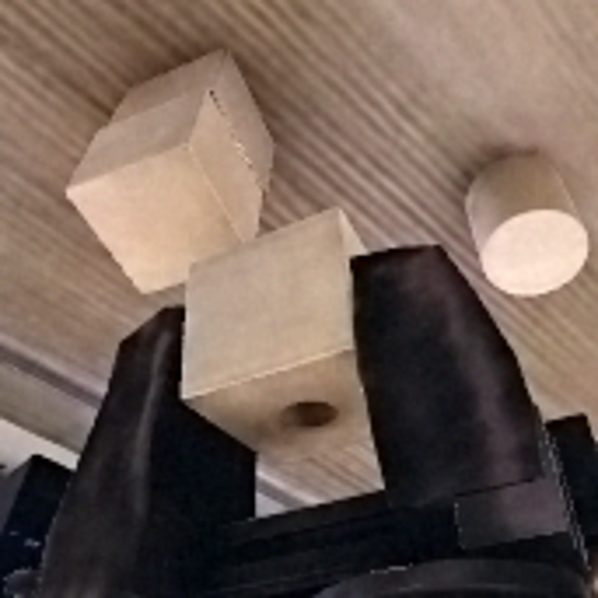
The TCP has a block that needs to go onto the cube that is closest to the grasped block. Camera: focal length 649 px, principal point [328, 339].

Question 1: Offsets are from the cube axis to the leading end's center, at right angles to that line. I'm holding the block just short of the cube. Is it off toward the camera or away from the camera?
It's off toward the camera.
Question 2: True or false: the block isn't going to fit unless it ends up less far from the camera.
False
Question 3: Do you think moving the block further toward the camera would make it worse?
Yes
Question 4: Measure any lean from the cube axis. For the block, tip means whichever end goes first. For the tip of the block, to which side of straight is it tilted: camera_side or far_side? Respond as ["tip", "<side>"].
["tip", "camera_side"]
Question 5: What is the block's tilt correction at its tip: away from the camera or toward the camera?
The tip needs 11° away from the camera.
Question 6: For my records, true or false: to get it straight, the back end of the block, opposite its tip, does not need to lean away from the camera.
True
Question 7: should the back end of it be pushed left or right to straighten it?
left
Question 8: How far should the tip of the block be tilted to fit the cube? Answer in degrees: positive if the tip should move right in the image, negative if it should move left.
+8°
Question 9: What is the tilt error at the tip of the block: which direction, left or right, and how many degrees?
Left, 8°
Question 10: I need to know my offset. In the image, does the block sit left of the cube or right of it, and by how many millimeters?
Right of it, 28 mm
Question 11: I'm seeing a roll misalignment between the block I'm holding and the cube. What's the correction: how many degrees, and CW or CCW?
3° CW
